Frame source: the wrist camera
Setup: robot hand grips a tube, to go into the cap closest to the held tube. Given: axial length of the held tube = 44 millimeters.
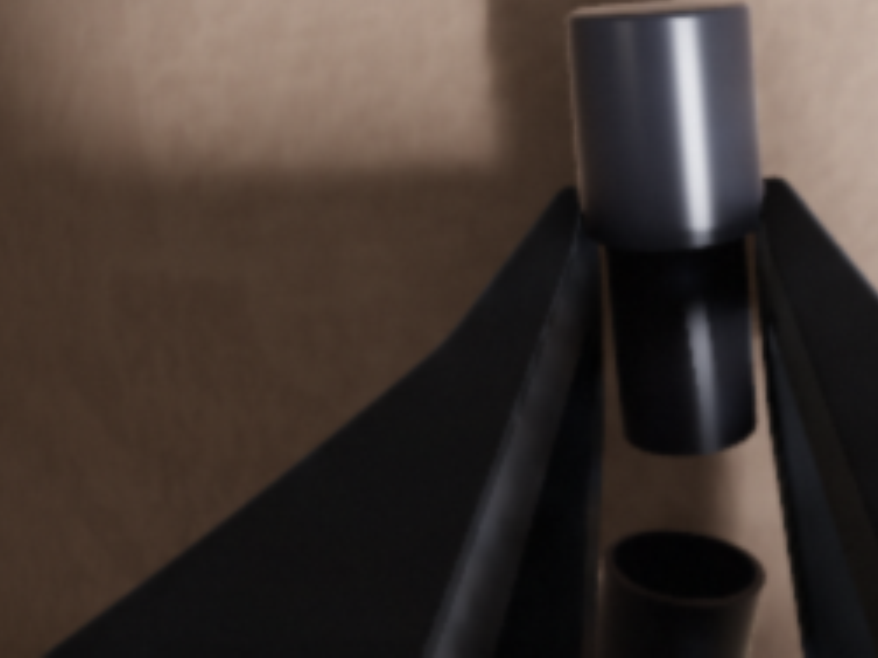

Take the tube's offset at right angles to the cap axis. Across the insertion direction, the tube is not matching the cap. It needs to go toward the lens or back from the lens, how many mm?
Back from the lens, 2.7 mm.
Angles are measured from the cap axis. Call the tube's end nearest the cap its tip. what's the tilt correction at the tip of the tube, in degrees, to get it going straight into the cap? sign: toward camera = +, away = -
+5°
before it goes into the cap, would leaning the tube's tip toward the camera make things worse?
no
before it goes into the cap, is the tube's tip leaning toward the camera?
no
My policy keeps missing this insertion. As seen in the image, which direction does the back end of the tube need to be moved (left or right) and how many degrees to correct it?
Right, 12 degrees
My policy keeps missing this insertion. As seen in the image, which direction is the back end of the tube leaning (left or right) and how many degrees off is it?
Left, 12 degrees
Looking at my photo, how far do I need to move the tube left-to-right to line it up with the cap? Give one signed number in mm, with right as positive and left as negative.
+2.0 mm
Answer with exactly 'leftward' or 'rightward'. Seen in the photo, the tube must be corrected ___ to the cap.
rightward
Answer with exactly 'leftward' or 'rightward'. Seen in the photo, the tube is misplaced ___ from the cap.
leftward
